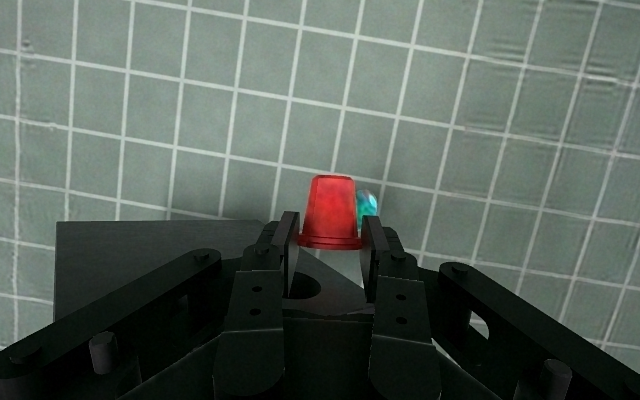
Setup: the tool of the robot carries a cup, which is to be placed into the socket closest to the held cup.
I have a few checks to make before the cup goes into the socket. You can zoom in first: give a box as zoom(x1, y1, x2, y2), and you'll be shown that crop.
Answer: zoom(180, 160, 380, 360)
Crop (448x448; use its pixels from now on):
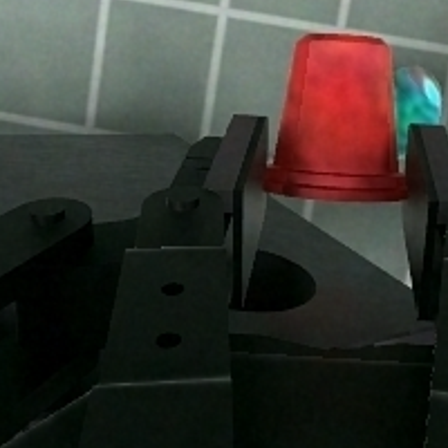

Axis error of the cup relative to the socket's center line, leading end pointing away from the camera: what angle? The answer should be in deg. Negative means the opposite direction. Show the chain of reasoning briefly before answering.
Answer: If it were straight, the cup would be seen about 73° from end-on
It's seen about 84° from end-on
Its back end leans 84 - 73 = 11° further from the camera, so its leading end points nearer to the camera
So: -11

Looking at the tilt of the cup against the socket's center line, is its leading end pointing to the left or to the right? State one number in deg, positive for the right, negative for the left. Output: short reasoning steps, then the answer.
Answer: Leading end at (334, 192)
30 mm back along its center line: (343, 44)
If it were straight, that would be at (360, 47)
The difference has a component of 16.4 px to the left
At about 5.0 px/mm, that's 16.4 / 5.0 = 3.3 mm
Its back end leans asin(3.3 / 30) = 6° that way, so its leading end points to the right
So: 6

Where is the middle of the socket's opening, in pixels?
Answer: (243, 276)

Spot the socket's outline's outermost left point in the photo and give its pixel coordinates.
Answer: (170, 263)

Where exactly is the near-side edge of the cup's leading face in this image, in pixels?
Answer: (335, 201)

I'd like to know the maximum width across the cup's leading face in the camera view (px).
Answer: 148 px

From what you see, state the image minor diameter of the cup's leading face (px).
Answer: 17 px

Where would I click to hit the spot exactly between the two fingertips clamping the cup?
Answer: (335, 177)

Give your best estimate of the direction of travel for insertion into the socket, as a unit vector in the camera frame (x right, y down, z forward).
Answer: [-0.17, 0.97, 0.18]

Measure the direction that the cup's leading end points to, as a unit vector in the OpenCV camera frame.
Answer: [-0.06, 1.00, -0.02]

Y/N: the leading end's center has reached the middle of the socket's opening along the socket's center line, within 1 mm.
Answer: no

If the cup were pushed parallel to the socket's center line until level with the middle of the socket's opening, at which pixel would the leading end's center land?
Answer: (316, 289)
